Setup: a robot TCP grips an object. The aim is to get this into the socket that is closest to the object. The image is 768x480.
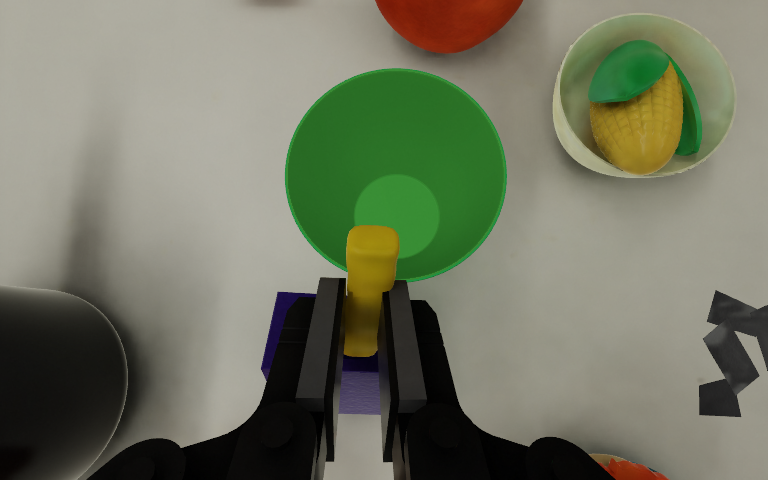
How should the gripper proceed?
Tilt the object's back end 4° toward the camera, pivoting on its leading end. Shift the object 2.4 mm left and 1.5 mm away from the camera. Then guide it straight in.

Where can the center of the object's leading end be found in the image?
(358, 345)

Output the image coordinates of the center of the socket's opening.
(351, 343)

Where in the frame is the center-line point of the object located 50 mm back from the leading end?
(372, 242)

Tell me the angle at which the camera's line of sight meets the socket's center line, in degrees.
23°

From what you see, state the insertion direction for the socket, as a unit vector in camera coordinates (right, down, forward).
[-0.11, 0.63, 0.77]

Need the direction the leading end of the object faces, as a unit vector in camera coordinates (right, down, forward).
[-0.12, 0.68, 0.72]

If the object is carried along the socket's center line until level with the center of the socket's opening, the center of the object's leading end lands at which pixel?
(358, 348)

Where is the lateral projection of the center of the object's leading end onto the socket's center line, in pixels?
(351, 340)
